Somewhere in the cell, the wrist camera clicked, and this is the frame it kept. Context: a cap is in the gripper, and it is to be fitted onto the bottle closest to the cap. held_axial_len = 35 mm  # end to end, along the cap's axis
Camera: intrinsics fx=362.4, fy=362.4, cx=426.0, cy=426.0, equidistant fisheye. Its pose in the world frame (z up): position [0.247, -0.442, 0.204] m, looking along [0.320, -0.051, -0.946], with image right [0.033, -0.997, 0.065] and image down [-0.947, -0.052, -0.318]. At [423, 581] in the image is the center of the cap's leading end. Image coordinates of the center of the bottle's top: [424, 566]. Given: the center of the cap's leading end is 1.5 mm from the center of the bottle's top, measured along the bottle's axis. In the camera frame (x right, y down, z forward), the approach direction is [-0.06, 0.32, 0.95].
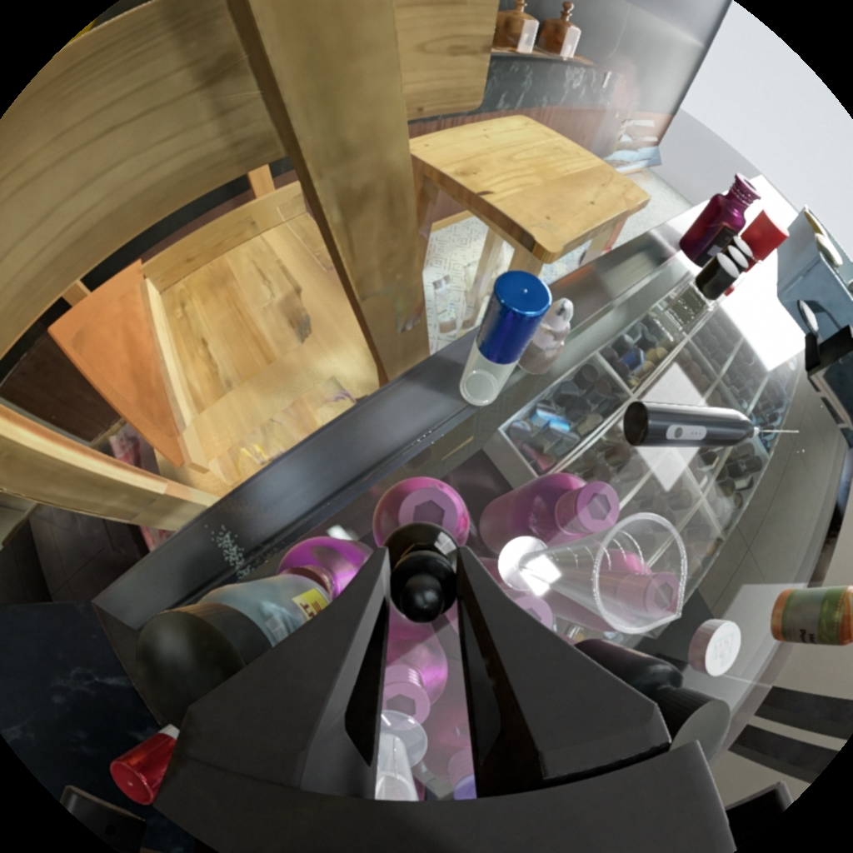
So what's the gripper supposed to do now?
Tilt the cap's tail end 4° right and 6° up in the image, pivoting on its leading end. Move the cap 4.9 mm up in the image. Then slide it straight on.
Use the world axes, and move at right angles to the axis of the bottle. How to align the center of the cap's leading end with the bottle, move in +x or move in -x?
+x
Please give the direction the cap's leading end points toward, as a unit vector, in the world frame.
[0.10, -0.07, -0.99]
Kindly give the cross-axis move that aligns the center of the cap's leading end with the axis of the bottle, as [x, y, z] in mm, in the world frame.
[4.9, -0.2, 0.0]
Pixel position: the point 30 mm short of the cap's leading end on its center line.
[422, 603]
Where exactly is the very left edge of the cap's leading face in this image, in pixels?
[391, 580]
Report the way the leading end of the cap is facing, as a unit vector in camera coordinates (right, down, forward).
[0.01, 0.22, 0.98]
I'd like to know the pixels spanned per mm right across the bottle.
2.9
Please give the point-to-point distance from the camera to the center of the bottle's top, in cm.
12.8 cm
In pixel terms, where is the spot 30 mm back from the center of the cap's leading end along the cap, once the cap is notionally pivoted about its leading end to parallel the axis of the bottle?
[430, 592]
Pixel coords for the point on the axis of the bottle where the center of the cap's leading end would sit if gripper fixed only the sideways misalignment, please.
[424, 567]
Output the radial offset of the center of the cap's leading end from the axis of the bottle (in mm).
4.9 mm
